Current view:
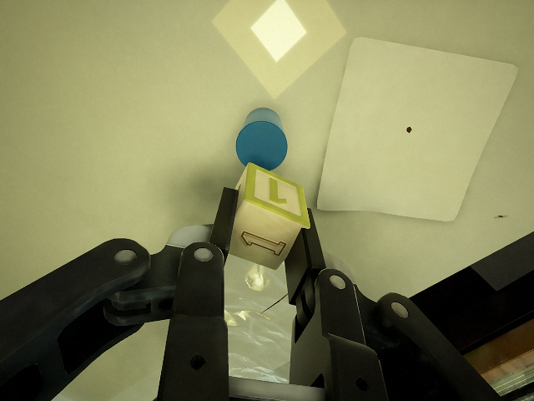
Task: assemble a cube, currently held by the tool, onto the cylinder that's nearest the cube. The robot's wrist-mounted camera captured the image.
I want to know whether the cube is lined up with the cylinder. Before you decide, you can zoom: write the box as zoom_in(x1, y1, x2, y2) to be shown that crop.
zoom_in(130, 50, 330, 250)
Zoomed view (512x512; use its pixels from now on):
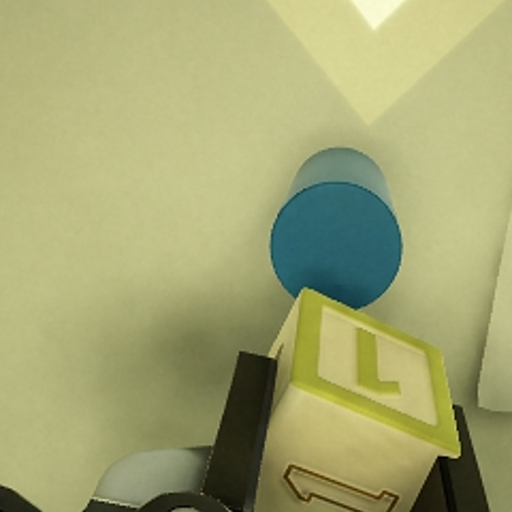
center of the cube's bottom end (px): (339, 376)
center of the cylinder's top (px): (336, 250)
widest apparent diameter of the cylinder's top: 134 px
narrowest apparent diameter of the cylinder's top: 130 px
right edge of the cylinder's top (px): (403, 254)
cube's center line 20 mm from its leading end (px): (336, 444)
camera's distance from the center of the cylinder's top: 14.9 cm
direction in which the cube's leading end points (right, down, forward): [0.01, -0.59, 0.80]

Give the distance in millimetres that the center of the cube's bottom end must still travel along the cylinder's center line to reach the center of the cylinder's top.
Unclear from nearly end-on: roughly 12 to 28 mm. A look from the side would help.
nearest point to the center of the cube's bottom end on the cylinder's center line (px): (333, 284)
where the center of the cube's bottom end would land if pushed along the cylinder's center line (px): (341, 331)

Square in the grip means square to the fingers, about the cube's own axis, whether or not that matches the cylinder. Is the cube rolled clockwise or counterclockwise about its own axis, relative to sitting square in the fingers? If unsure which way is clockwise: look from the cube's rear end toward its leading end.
clockwise

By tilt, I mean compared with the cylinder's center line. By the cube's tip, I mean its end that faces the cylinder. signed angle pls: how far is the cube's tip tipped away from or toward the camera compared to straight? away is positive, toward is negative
-11°

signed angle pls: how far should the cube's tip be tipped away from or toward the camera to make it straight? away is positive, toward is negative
+11°

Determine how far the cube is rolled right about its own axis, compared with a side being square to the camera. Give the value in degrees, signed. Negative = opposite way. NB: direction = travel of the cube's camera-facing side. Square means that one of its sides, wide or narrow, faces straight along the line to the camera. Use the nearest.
24

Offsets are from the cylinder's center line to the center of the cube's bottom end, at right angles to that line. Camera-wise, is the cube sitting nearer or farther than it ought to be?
farther

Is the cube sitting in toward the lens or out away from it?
out
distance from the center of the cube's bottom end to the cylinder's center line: 18.6 mm
